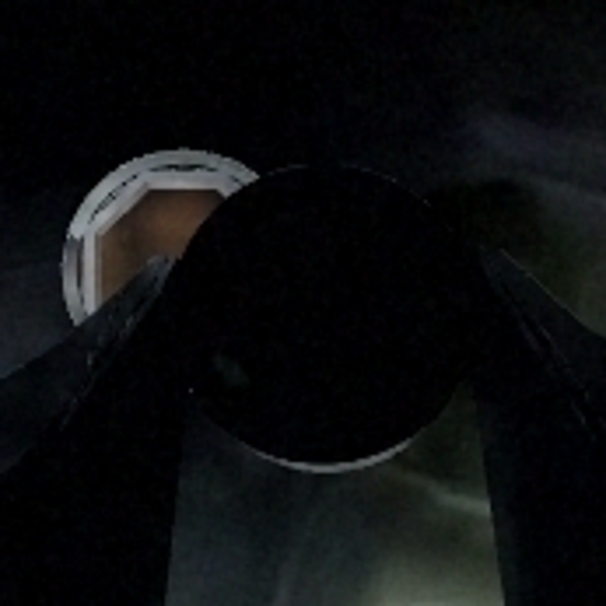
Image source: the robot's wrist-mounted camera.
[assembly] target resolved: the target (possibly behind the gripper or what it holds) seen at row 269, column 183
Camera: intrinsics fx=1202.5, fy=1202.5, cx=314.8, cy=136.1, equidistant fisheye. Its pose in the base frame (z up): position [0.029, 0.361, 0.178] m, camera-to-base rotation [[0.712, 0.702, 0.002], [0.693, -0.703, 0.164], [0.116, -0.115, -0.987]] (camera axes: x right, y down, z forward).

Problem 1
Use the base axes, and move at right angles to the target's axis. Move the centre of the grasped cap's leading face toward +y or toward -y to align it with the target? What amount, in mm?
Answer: -y, 6.9 mm

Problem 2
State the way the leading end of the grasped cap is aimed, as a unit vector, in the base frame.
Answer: [0.24, -0.03, -0.97]

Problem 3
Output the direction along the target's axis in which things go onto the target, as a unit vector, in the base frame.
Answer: [0.00, 0.00, -1.00]

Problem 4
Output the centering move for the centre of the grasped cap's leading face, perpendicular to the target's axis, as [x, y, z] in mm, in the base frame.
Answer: [-19.2, -6.9, 0.0]

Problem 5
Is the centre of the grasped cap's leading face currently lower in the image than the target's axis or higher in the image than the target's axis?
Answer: lower

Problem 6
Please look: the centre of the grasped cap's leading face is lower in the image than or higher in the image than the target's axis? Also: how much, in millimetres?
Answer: lower, 8.4 mm

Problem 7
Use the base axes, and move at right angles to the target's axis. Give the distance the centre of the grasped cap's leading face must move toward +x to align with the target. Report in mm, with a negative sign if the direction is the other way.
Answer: -19.2

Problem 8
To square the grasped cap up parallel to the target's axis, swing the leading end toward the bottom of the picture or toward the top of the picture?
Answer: up

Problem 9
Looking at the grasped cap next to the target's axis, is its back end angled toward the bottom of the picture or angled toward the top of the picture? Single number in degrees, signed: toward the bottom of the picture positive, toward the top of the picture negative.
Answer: -11

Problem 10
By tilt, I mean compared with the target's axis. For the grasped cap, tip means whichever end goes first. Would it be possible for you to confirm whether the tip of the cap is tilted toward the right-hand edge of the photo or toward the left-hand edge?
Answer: It is tilted toward the right-hand edge.

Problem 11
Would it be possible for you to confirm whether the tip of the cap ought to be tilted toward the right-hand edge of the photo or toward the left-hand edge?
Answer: It ought to be tilted toward the left-hand edge.

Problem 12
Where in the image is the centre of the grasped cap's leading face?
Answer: [326, 332]

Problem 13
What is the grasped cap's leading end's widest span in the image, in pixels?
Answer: 278 px

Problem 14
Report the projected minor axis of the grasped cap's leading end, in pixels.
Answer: 272 px

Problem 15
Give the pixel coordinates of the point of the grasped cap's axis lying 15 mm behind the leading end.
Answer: [323, 314]

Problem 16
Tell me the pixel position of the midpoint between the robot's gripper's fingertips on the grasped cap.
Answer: [322, 239]

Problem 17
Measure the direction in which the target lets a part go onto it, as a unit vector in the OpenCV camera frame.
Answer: [-0.12, 0.12, 0.99]

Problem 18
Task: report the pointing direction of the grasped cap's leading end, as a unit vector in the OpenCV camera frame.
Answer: [0.04, 0.31, 0.95]

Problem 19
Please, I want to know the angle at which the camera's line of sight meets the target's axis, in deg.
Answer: 1 degree

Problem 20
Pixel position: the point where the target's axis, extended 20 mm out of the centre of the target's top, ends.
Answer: [185, 268]

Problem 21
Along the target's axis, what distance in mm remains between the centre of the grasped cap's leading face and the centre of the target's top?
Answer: Can't tell exactly when looking along the axis: probably 14 to 33 mm. A look from the side would help.

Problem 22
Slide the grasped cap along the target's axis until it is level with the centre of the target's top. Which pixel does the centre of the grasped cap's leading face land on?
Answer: [310, 326]

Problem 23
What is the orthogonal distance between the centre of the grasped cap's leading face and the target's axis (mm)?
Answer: 20.4 mm
